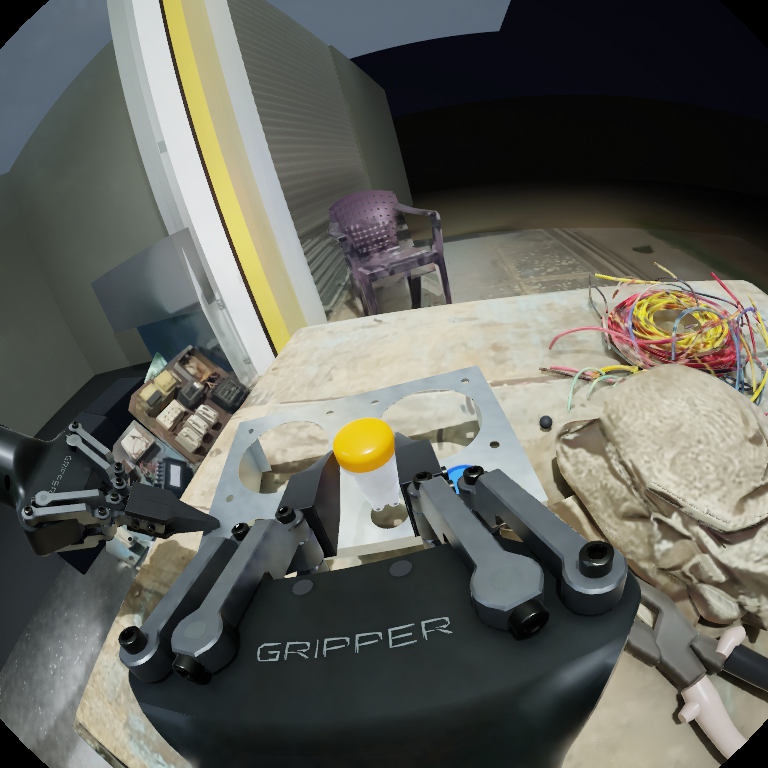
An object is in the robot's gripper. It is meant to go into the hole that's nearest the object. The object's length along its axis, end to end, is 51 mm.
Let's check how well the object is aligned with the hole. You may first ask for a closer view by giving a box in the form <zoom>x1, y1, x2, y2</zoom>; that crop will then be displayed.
<zoom>290, 410, 450, 570</zoom>
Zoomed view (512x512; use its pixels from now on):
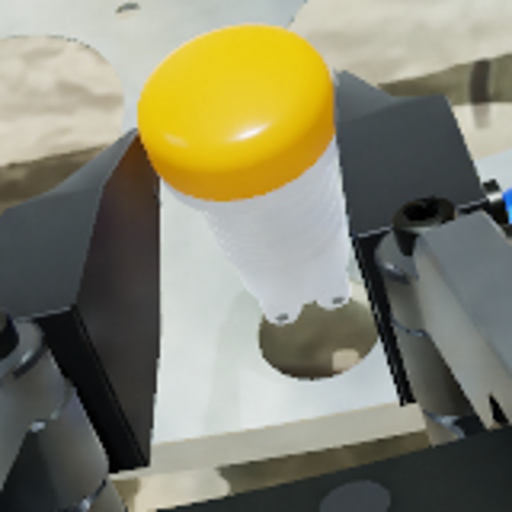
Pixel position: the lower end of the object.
(306, 292)
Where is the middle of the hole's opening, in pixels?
(319, 326)
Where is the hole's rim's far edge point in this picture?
(300, 280)
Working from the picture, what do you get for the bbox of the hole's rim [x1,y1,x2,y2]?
[257, 275, 382, 380]
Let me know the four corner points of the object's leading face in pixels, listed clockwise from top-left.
(259, 278), (338, 253), (355, 305), (272, 331)
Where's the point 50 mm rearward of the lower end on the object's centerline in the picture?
(225, 78)
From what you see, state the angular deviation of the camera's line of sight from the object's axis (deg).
37°
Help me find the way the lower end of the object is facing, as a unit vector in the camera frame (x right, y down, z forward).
[0.22, 0.79, 0.57]
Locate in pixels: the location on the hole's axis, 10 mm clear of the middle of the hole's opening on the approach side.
(305, 292)
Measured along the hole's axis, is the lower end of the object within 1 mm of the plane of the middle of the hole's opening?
No
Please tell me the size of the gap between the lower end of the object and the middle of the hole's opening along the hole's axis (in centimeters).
0.81 cm
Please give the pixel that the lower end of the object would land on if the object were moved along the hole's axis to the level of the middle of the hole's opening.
(317, 319)
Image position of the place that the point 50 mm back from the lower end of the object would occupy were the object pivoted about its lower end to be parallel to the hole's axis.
(220, 75)
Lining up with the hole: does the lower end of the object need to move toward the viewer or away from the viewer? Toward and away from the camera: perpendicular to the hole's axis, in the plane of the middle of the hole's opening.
Toward
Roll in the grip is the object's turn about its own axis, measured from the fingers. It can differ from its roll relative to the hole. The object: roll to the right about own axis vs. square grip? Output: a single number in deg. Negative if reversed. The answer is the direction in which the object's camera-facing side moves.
4
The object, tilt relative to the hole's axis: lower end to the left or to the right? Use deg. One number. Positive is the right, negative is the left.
-1
